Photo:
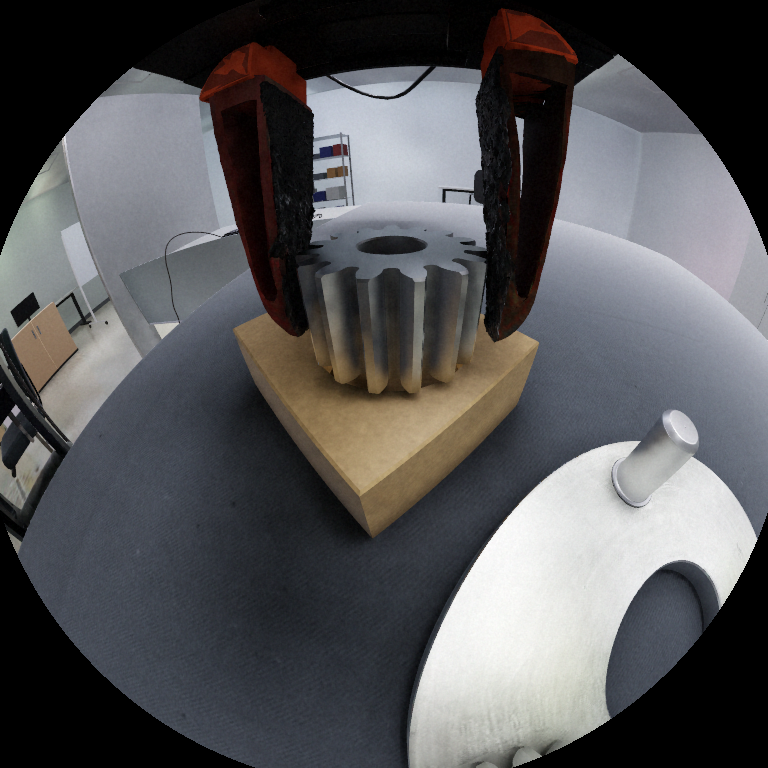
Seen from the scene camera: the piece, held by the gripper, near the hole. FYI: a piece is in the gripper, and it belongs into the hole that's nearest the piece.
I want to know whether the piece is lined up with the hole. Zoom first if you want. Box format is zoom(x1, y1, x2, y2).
zoom(260, 190, 560, 490)
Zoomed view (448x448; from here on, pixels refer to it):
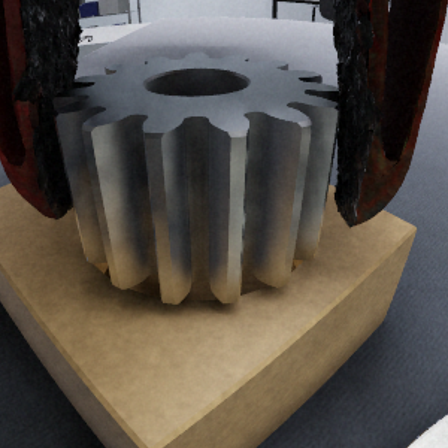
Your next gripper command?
Shift the piece 3.2 mm away from the viewer. Then push it straight in.
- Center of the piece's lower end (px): x=200, y=220
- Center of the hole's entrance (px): x=198, y=220
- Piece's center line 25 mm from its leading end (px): x=196, y=82
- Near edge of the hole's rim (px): x=200, y=301
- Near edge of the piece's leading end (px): x=203, y=307
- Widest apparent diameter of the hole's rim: 231 px
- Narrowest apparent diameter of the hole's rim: 131 px
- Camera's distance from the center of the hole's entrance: 7.8 cm
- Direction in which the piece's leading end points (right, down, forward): [0.04, 0.72, 0.70]
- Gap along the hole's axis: 2.1 mm
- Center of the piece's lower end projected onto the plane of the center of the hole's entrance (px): x=200, y=230
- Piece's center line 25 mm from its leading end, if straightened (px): x=195, y=81
